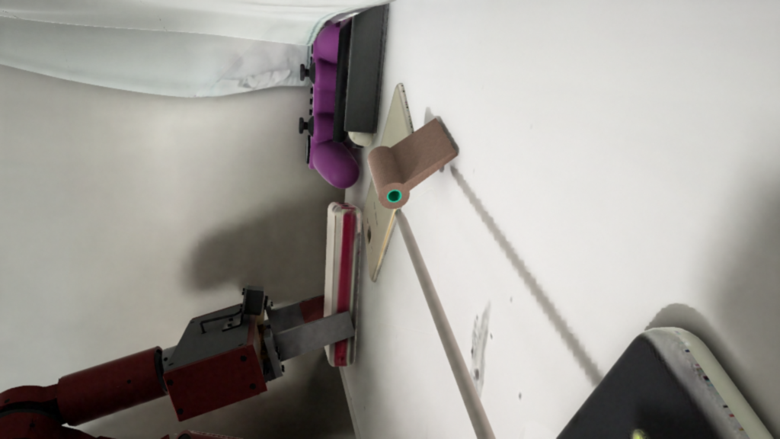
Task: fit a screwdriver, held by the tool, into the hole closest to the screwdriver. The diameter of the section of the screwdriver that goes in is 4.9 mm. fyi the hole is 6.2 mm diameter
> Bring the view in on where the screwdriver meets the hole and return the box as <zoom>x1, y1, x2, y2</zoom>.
<zoom>340, 160, 440, 260</zoom>
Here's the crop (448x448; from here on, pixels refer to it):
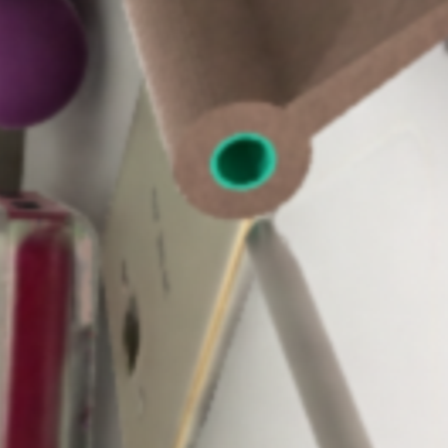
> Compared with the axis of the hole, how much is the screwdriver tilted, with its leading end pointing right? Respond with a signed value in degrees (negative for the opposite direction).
-1
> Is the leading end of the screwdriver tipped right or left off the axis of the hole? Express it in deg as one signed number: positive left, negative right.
1
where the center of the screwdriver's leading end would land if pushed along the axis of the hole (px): (237, 159)
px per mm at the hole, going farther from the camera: 7.4
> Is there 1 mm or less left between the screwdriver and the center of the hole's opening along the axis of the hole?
no
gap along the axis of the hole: 12.3 mm
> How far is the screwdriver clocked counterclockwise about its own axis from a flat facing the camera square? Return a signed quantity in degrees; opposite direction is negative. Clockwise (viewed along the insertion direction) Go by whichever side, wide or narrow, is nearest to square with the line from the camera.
17
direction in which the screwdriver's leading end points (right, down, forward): [-0.18, -0.51, 0.84]
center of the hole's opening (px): (243, 161)
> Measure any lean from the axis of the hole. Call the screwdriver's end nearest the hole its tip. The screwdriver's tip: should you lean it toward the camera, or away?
toward
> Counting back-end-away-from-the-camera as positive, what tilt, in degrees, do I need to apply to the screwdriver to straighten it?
4 degrees
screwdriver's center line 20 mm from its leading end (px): (296, 320)
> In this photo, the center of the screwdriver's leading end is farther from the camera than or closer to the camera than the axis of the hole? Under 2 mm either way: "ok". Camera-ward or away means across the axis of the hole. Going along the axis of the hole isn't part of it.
ok
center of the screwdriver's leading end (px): (258, 221)
